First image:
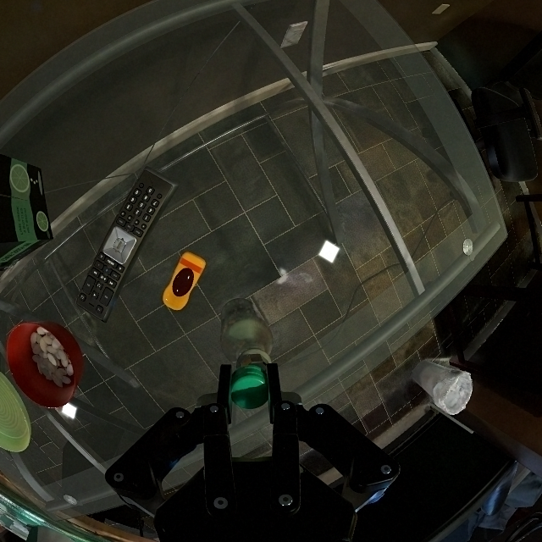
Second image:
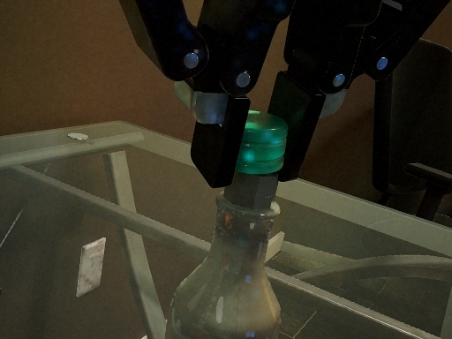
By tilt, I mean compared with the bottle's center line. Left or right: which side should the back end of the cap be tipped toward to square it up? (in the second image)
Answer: Right

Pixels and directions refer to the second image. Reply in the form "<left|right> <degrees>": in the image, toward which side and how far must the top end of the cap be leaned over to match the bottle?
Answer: right 4

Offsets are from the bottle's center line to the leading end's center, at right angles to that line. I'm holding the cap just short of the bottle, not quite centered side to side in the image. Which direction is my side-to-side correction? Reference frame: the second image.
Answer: Rightward.

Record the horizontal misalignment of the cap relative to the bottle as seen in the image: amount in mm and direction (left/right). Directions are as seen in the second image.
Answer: 2.9 mm left

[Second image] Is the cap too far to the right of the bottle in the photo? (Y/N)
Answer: N

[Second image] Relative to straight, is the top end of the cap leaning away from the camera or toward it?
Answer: It leans 5 degrees toward the camera.

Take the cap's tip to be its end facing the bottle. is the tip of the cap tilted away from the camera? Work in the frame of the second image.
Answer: yes

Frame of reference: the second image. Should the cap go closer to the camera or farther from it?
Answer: Farther

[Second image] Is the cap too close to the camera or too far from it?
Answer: Too close

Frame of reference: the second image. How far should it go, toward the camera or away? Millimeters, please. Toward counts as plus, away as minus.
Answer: -6.0 mm
